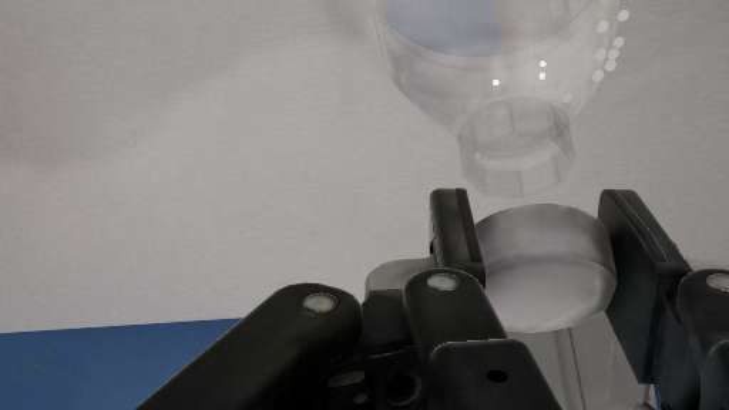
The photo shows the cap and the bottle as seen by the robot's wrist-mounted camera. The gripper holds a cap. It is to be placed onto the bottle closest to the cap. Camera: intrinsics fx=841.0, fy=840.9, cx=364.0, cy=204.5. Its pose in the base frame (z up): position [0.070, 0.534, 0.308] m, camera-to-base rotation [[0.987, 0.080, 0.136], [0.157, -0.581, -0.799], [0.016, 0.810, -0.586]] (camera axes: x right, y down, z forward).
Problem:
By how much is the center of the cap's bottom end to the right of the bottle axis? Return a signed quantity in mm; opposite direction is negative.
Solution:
0.3
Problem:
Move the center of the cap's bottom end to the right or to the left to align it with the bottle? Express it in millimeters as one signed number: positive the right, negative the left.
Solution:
-0.3
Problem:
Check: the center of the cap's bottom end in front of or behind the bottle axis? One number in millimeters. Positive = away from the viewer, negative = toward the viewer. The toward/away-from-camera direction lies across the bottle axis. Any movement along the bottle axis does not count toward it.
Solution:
-2.6
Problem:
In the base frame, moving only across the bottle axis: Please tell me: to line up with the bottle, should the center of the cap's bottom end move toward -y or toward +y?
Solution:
-y
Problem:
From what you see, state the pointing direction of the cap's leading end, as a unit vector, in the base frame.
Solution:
[0.03, -0.01, -1.00]
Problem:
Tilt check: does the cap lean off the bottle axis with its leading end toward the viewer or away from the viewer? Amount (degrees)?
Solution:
1 degree away
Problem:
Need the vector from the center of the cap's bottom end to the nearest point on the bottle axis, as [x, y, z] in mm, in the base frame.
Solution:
[0.7, -2.5, 0.0]
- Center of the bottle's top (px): [518, 167]
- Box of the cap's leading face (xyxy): [458, 200, 609, 284]
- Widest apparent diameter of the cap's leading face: 152 px
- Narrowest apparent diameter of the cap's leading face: 82 px
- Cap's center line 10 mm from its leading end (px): [538, 289]
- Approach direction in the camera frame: [-0.02, -0.81, 0.59]
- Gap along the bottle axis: 21.9 mm
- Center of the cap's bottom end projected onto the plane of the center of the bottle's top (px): [518, 159]
